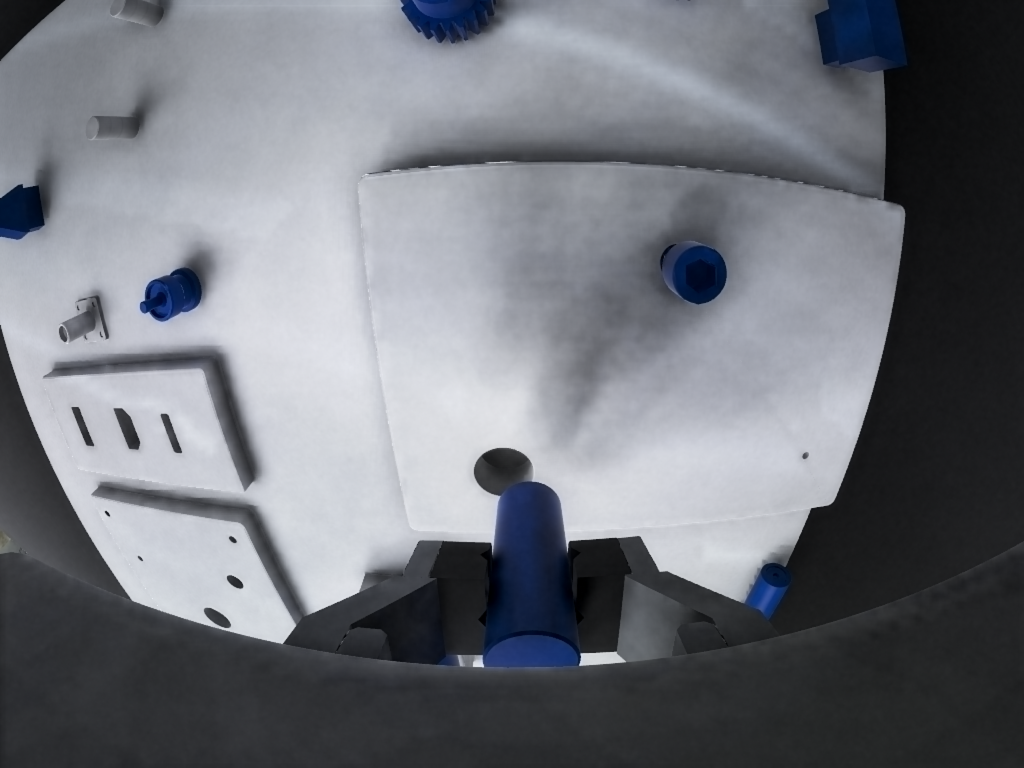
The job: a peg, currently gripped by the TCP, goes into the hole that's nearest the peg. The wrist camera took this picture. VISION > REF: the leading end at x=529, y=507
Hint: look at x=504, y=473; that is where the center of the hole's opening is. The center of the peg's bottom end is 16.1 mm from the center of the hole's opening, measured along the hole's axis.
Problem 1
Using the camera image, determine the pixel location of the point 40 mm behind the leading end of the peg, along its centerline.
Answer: x=531, y=625
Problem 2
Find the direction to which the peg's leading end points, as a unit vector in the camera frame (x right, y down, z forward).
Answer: [0.02, -0.29, 0.96]
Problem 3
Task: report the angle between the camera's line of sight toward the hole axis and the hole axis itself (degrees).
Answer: 36°
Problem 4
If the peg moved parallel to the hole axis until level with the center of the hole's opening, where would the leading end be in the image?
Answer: x=528, y=470
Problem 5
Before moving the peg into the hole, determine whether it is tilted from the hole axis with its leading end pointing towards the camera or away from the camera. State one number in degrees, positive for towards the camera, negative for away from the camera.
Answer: -8
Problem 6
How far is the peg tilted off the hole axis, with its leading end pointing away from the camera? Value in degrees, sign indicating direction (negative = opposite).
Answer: 8
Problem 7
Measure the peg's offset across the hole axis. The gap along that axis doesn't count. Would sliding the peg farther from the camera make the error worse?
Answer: No
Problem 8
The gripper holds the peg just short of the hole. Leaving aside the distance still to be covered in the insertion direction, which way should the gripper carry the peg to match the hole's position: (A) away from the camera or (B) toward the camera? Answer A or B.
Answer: A
